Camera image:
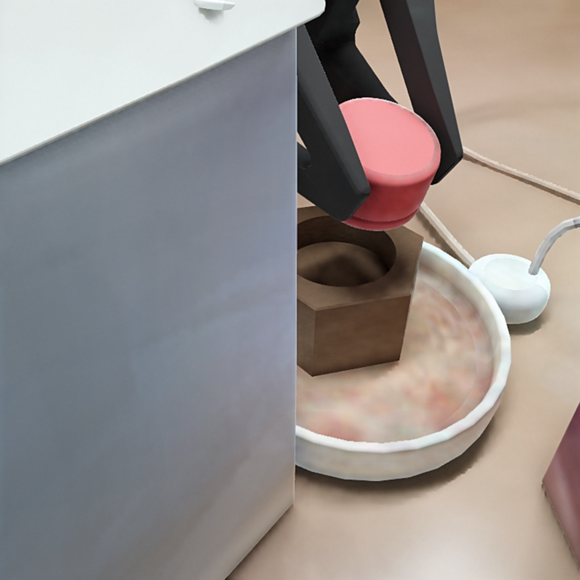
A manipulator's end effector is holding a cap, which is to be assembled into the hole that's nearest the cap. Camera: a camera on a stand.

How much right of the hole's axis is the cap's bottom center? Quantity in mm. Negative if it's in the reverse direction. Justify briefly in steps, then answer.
Bottom at x=364, y=185, hole at x=338, y=248
Gap along the axis ≈ 25.2 mm
Pushed straight in, it lands at x=356, y=257
Its miss has a component of 19.4 px right
Scale that way ≈ 3.32 px/mm
Offset = 19.4 / 3.32 = 5.8 mm
Final answer: +5.8

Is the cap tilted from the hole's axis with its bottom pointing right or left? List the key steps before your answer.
Bottom at x=364, y=185
10 mm back along its center line: x=375, y=159
If it were straight, that would be at x=367, y=153
The difference has a component of 7.8 px right
At about 3.82 px/mm, that's 7.8 / 3.82 = 2.0 mm
Its rear end leans asin(2.0 / 10) = 12° that way, so its bottom points left
Final answer: left

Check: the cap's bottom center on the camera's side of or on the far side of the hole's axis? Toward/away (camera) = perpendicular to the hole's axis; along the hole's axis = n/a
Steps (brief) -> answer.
Bottom at x=364, y=185, hole at x=338, y=248
Gap along the axis ≈ 25.2 mm
Pushed straight in, it lands at x=356, y=257
Its miss has a component of 7.0 px towards the camera
Scale that way ≈ 2.04 px/mm
Offset = 7.0 / 2.04 = 3.4 mm
Final answer: camera's side

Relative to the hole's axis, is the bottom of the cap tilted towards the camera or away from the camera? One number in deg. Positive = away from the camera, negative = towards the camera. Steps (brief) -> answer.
Bottom at x=364, y=185
10 mm back along its center line: x=375, y=159
If it were straight, that would be at x=367, y=153
The difference has a component of 4.1 px towards the camera
At about 1.92 px/mm, that's 4.1 / 1.92 = 2.1 mm
Its rear end leans asin(2.1 / 10) = 12° that way, so its bottom points away from the camera
Final answer: +12

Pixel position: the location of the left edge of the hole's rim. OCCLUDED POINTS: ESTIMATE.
x=280, y=243

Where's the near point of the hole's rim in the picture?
x=334, y=286

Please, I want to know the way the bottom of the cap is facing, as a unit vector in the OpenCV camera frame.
[-0.19, 0.56, 0.81]

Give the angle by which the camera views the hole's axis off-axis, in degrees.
52
